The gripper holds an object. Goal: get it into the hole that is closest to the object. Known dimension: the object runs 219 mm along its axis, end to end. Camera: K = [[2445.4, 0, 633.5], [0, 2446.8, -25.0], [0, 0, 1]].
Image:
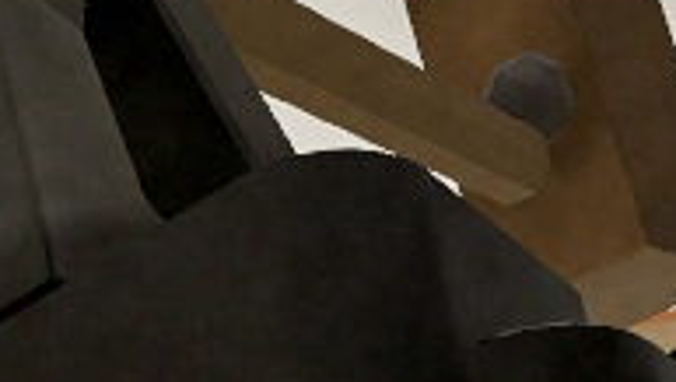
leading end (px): [512, 163]
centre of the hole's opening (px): [526, 103]
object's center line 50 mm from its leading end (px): [248, 32]
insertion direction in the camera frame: [0.47, 0.21, 0.86]
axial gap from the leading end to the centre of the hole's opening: 6 mm
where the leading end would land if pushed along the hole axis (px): [541, 171]
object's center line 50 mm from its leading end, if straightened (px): [218, 82]

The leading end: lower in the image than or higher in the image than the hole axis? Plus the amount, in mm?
lower, 7 mm

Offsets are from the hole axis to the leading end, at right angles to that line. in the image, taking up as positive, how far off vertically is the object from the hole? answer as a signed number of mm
-7 mm

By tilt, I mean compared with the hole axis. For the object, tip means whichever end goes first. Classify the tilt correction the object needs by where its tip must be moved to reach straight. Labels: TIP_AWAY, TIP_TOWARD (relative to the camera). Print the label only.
TIP_TOWARD

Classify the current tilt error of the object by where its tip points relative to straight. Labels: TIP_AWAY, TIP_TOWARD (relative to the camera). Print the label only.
TIP_AWAY

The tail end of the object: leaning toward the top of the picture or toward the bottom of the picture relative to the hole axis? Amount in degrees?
up, 5.7°

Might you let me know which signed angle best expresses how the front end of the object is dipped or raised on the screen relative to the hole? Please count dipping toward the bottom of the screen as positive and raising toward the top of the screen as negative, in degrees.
+5.7°

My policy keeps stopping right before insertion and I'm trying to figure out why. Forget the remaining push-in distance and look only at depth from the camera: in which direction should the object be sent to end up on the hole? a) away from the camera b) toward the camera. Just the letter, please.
a

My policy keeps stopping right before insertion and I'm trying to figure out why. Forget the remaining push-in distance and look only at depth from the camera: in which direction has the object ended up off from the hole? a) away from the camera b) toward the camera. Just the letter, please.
b
